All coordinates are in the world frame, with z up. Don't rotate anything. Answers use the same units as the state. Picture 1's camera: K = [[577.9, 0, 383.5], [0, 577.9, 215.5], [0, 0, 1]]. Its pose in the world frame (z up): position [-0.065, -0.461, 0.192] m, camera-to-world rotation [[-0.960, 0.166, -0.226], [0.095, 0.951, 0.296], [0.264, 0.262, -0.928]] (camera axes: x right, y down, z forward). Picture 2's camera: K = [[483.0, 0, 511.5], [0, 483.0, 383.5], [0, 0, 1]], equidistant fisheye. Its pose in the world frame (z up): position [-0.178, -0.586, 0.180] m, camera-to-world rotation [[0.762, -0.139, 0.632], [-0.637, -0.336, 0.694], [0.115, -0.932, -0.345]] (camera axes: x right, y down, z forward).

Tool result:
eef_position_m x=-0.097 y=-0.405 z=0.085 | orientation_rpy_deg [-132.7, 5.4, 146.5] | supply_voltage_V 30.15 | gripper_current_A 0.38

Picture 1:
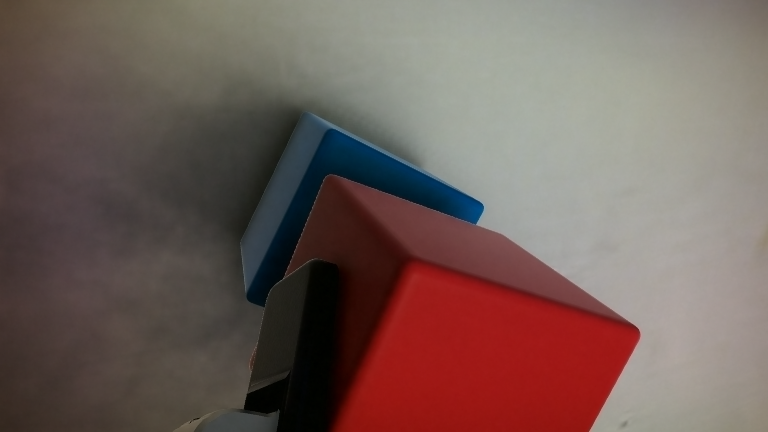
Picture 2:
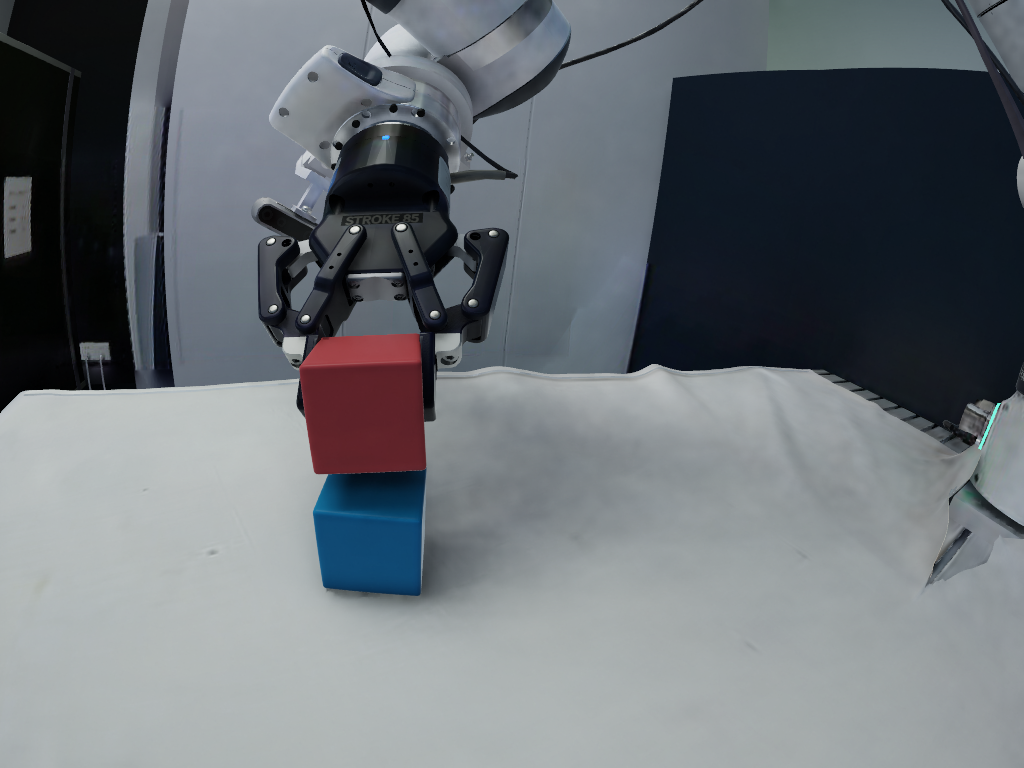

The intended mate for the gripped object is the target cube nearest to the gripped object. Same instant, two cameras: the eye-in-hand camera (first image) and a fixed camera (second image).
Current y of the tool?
-0.405 m
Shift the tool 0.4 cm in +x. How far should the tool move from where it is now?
x=0.004 y=0.000 z=0.000
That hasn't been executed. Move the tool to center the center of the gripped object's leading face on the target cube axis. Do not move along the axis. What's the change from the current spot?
x=-0.002 y=-0.005 z=0.000
